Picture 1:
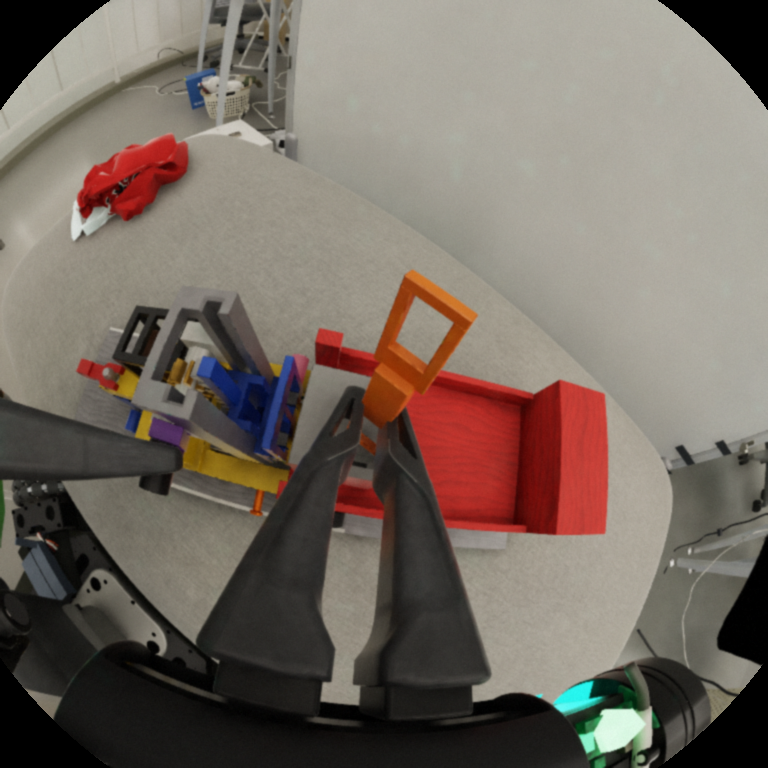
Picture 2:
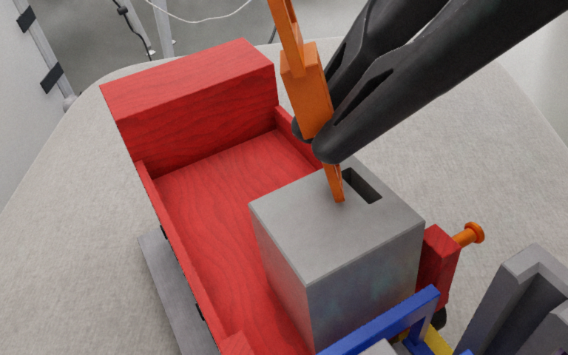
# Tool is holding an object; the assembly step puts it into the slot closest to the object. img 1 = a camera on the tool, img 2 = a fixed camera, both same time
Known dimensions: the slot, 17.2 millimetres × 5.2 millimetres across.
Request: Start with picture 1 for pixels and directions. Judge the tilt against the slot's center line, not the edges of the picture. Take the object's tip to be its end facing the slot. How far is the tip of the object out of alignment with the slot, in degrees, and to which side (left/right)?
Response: 3 degrees, left
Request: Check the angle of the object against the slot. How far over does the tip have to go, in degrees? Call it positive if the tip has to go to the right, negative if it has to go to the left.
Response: +3°
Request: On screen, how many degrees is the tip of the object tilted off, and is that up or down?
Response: 10°, down
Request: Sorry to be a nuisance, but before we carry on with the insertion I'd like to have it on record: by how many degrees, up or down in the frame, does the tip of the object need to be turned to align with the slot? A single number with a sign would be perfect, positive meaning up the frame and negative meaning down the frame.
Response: +10°
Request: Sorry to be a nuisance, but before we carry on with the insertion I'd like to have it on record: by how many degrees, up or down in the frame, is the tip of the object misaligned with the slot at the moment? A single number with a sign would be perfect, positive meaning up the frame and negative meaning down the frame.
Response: -10°
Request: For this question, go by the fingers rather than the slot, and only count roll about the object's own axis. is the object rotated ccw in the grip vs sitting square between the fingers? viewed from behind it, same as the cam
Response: no
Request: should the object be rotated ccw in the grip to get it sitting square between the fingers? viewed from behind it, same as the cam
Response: yes
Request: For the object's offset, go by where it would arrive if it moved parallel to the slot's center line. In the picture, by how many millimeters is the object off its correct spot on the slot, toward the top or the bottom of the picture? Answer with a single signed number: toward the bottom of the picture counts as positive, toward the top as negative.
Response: -5.7 mm
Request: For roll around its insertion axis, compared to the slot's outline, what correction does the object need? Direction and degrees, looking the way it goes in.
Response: Counterclockwise 29°
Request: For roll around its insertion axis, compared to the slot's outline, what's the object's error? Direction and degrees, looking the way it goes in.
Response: Clockwise 29°
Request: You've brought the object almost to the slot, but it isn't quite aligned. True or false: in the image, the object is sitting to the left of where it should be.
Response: False
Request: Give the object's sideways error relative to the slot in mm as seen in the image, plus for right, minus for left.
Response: +3.7 mm
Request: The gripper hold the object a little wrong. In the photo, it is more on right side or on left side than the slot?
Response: Right side
